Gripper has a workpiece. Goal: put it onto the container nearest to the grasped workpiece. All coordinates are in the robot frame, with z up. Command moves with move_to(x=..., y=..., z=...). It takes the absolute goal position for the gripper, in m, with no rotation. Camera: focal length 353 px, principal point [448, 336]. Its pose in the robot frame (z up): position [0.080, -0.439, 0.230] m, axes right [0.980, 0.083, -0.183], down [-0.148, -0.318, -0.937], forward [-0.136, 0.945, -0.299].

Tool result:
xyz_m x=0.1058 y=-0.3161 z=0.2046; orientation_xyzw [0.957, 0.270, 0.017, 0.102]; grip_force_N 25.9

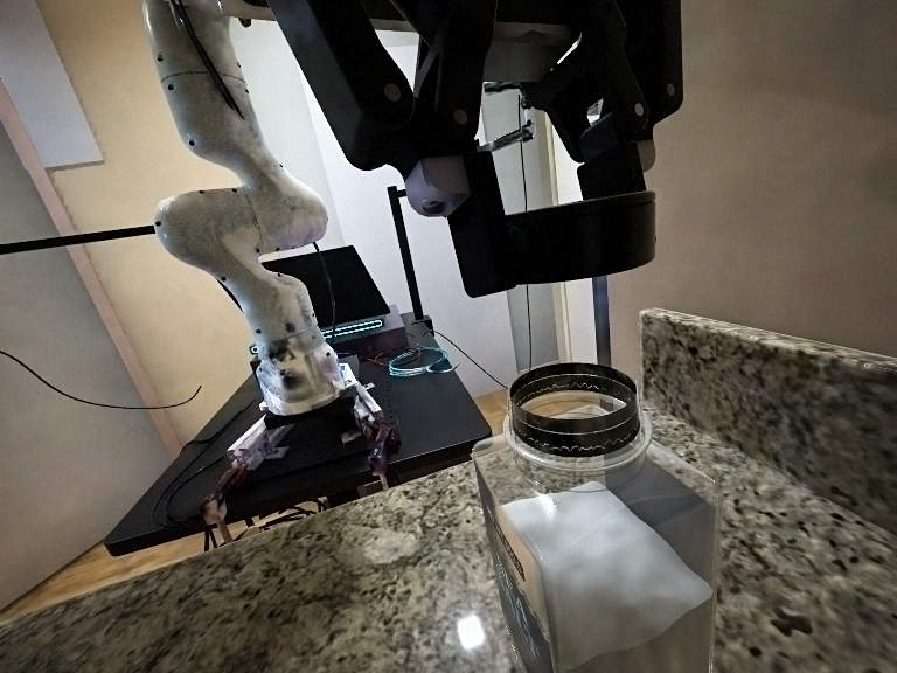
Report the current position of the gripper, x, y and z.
x=0.1058 y=-0.3161 z=0.2046
